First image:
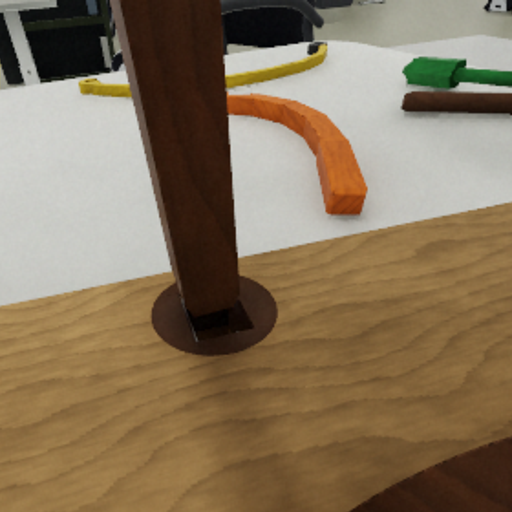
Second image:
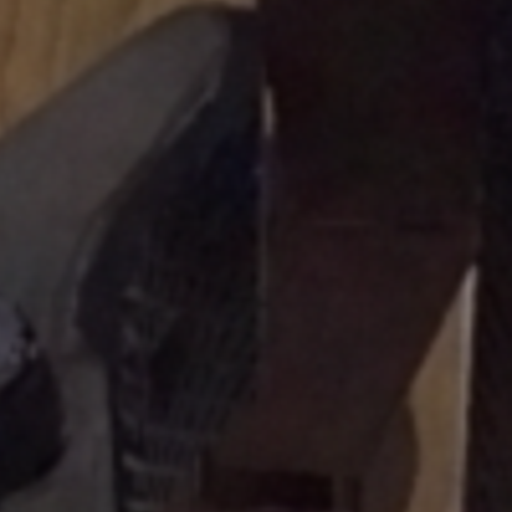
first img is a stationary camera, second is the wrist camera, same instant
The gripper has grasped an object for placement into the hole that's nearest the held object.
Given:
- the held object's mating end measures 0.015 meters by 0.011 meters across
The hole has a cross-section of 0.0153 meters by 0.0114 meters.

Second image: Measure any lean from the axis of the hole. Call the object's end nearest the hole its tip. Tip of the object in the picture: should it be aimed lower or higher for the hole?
higher
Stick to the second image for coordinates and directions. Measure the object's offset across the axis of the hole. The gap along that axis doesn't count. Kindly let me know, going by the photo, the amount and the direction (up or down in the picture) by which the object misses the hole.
Up, 1.4 mm
